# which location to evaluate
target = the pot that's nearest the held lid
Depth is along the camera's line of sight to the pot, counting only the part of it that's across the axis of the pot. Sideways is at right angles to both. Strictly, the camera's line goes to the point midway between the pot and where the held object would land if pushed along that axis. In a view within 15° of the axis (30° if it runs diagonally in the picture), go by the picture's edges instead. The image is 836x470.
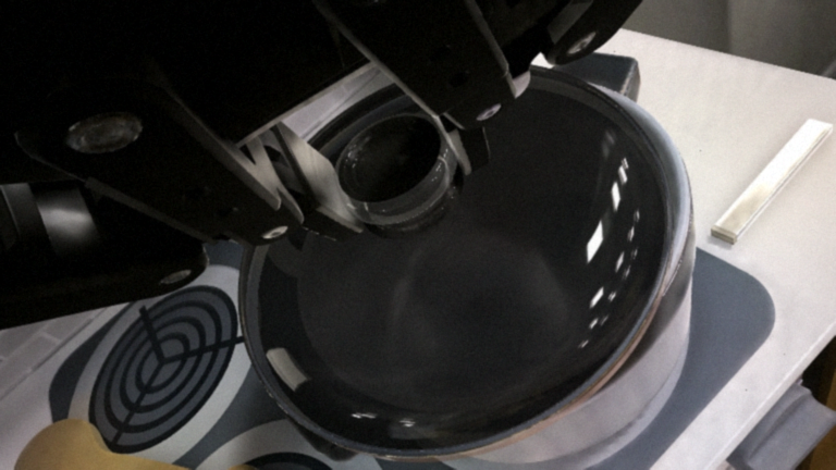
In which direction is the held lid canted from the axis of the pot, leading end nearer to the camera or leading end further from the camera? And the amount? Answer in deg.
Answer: Further, 4°
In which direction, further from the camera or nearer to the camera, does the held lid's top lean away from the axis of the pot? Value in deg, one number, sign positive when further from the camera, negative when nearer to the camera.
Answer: -4
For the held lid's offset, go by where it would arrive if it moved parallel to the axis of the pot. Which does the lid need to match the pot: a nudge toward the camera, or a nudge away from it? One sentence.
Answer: It needs a nudge away from the camera.
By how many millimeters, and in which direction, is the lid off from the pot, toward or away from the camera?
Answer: 9.9 mm toward the camera
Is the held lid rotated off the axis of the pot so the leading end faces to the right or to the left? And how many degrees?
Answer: Left, 1°
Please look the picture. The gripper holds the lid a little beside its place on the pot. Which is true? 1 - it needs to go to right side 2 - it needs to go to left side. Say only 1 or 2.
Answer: 1
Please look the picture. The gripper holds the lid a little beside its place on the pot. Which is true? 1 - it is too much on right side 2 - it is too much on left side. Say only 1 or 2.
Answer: 2
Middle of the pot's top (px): (467, 213)
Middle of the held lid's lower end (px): (437, 236)
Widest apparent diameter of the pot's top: 416 px
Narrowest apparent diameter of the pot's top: 303 px
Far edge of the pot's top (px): (405, 117)
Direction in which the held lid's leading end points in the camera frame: [0.37, 0.55, 0.75]
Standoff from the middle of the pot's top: 8.1 mm
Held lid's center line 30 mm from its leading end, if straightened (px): (392, 166)
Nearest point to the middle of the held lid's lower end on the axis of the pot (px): (458, 196)
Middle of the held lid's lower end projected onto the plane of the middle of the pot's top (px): (448, 252)
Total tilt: 5°
